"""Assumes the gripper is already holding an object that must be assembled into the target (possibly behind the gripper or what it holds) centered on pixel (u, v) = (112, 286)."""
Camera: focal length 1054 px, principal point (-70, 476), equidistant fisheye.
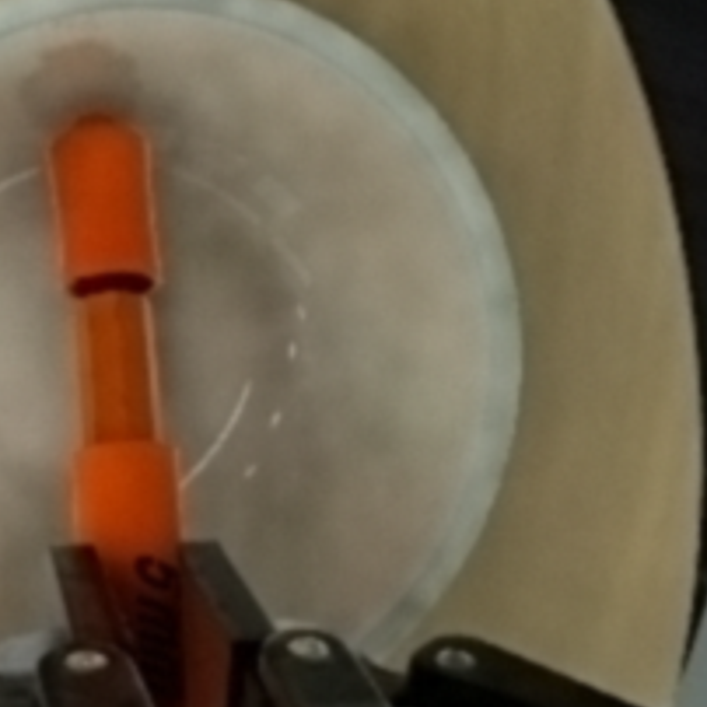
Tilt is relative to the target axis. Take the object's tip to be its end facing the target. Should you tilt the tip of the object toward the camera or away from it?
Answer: toward
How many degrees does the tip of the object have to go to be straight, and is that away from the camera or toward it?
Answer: 5°, toward the camera
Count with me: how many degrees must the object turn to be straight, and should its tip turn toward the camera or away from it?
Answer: 5 degrees, toward the camera.
